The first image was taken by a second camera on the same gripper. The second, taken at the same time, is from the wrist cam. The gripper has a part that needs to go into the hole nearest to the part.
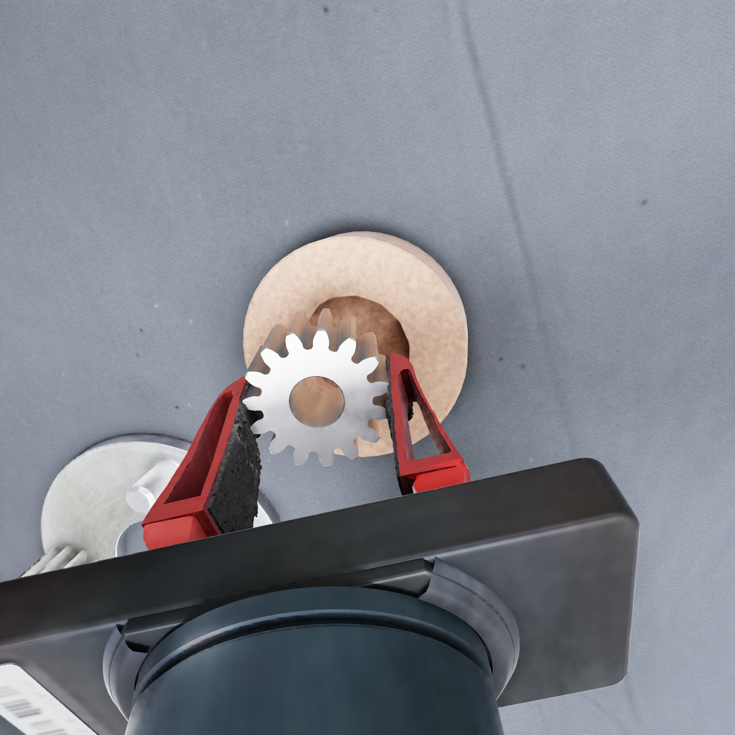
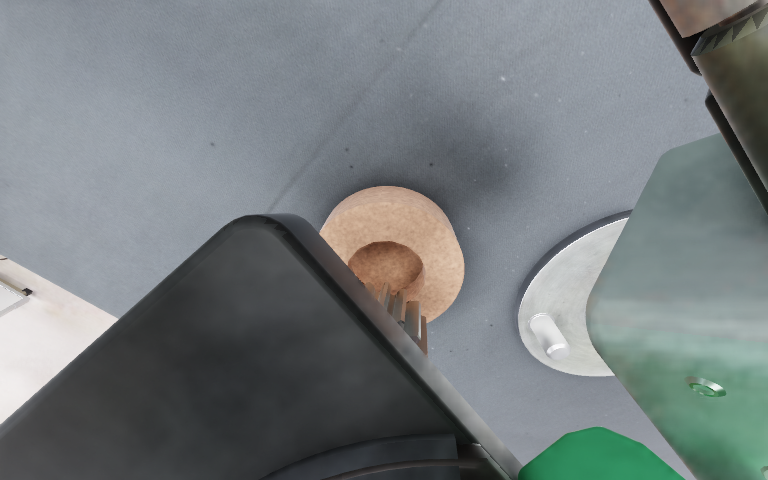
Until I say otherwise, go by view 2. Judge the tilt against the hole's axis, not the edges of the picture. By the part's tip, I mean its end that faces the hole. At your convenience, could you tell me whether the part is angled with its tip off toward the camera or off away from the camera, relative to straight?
Away

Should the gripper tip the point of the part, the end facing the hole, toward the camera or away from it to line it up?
Toward the camera

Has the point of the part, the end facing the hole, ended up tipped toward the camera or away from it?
Away from it

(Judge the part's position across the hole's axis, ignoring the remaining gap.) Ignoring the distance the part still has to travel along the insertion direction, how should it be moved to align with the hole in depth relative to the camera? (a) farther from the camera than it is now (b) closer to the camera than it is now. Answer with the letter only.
b

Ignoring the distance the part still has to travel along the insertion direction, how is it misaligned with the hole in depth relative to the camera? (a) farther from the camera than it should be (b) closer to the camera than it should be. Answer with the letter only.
a

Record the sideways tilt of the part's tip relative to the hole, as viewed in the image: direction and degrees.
Right, 5°

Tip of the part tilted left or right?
Right

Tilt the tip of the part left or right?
Left
